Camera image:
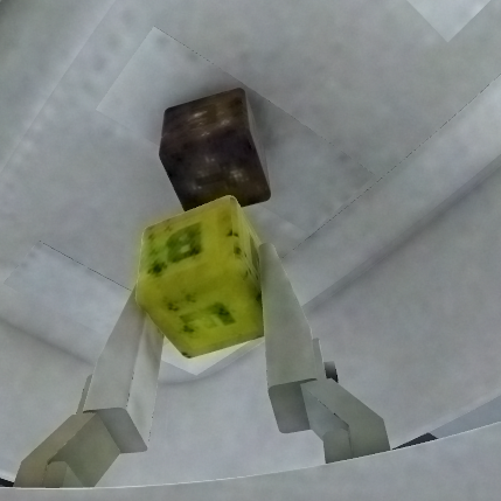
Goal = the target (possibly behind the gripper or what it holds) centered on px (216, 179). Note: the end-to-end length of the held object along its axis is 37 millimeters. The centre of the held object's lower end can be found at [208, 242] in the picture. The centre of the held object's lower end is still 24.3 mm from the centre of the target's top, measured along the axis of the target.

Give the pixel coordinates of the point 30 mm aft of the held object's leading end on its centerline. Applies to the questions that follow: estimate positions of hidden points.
[209, 304]
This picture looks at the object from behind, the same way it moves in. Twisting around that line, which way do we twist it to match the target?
Clockwise.
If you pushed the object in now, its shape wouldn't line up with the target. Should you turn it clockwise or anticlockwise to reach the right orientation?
Turn it clockwise.
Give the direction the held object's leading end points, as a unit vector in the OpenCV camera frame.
[0.03, -0.59, 0.81]
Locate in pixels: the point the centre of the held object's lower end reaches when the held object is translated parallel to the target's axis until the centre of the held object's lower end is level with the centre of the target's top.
[208, 200]
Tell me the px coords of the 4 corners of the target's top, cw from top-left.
[158, 156], [247, 131], [271, 202], [188, 222]
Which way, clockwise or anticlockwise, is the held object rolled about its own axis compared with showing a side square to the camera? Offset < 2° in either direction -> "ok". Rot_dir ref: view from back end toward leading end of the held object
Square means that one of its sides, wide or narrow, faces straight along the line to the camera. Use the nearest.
anticlockwise
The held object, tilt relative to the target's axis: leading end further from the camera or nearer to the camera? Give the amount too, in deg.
further, 1°
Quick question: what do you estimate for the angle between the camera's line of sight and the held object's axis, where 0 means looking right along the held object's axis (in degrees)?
43°
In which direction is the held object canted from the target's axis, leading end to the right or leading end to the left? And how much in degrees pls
left, 1°
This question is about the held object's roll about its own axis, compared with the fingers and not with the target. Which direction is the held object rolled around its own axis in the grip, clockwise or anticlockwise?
anticlockwise
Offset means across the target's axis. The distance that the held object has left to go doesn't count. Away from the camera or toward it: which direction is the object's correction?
Toward the camera.
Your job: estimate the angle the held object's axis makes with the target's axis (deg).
2°
